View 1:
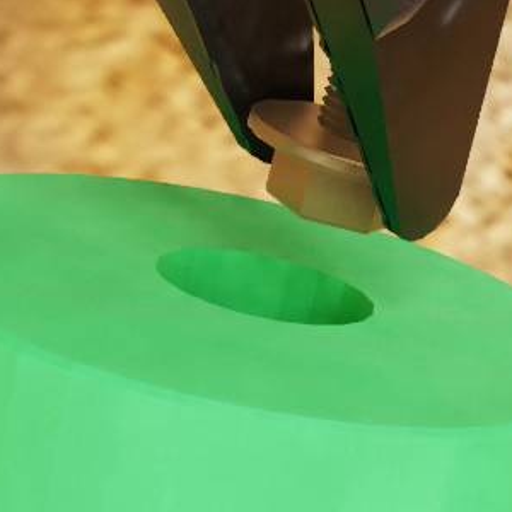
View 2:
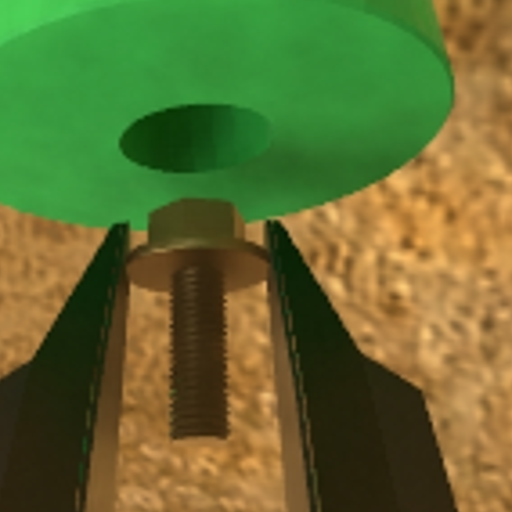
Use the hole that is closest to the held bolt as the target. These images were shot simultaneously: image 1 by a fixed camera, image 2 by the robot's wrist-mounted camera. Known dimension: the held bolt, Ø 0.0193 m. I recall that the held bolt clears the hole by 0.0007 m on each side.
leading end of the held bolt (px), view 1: [332, 210]
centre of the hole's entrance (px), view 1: [267, 285]
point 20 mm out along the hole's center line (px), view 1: [310, 86]
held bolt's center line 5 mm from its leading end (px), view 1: [345, 163]
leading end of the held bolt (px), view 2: [197, 214]
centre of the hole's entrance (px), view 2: [197, 140]
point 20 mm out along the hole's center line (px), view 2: [208, 292]
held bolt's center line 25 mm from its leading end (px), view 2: [199, 418]
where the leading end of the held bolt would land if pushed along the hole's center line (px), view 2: [193, 160]
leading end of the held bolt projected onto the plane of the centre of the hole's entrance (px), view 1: [315, 284]
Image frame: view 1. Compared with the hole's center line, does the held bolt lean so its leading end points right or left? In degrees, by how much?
left, 2 degrees
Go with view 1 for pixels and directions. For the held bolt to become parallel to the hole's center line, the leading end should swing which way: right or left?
right
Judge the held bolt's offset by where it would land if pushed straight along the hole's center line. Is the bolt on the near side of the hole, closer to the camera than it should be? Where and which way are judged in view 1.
No
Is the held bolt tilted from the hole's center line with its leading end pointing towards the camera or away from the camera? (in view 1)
away
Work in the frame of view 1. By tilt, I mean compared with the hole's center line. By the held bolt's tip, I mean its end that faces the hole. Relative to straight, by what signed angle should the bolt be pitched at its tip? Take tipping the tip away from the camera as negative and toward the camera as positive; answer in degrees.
+3°
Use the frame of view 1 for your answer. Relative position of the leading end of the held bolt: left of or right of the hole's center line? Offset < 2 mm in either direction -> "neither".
right
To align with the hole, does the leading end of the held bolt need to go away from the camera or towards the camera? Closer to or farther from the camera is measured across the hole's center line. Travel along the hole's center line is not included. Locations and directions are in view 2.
towards
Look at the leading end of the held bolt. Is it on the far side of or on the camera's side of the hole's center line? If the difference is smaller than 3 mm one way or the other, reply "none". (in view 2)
far side
